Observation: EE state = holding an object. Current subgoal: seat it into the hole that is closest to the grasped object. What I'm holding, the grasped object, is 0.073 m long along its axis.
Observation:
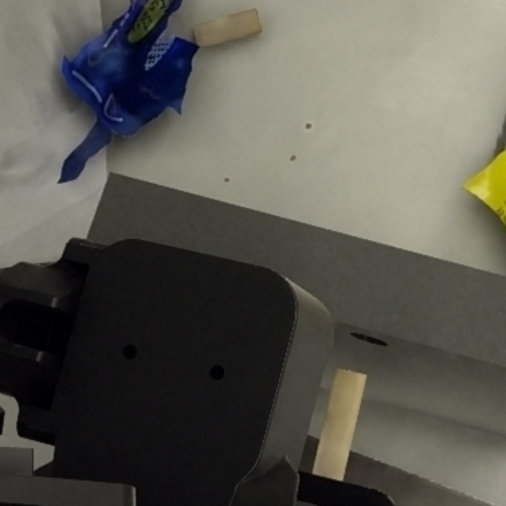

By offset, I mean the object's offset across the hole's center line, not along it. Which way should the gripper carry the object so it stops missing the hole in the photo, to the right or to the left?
It should carry it to the right.
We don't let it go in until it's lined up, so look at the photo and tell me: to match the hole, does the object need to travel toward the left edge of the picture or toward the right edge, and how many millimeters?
Toward the right edge, 1.8 mm
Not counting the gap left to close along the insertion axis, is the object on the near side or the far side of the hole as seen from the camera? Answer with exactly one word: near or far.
far
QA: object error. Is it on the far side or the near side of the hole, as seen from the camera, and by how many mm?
Far side, 3.6 mm
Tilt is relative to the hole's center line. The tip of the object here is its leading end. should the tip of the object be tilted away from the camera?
yes
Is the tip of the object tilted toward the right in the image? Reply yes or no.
no
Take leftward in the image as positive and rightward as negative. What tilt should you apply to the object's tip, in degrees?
-5°
